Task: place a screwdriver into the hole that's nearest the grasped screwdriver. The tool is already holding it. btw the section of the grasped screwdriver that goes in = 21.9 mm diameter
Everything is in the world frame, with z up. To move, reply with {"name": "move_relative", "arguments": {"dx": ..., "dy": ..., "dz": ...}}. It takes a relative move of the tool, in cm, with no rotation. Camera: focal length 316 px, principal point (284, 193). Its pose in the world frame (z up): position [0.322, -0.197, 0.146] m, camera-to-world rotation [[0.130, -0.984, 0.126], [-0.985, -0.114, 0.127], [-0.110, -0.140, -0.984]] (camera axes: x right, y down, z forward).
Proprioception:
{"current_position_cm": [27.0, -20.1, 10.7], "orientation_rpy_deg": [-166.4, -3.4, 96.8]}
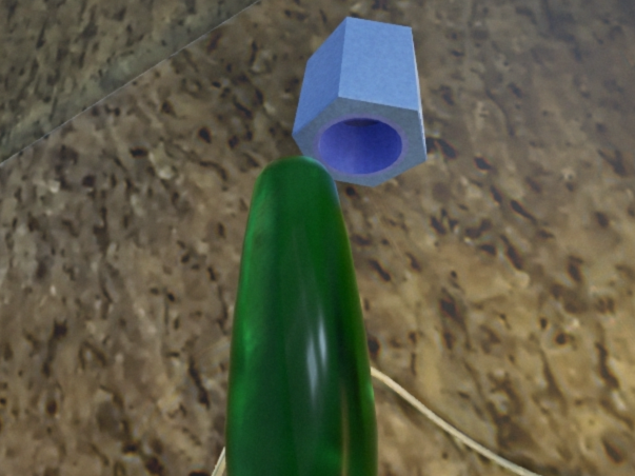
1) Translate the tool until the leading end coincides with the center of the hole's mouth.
{"name": "move_relative", "arguments": {"dx": 1.3, "dy": -1.6, "dz": -1.9}}

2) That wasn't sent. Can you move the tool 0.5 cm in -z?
{"name": "move_relative", "arguments": {"dx": 0.0, "dy": 0.0, "dz": -0.5}}
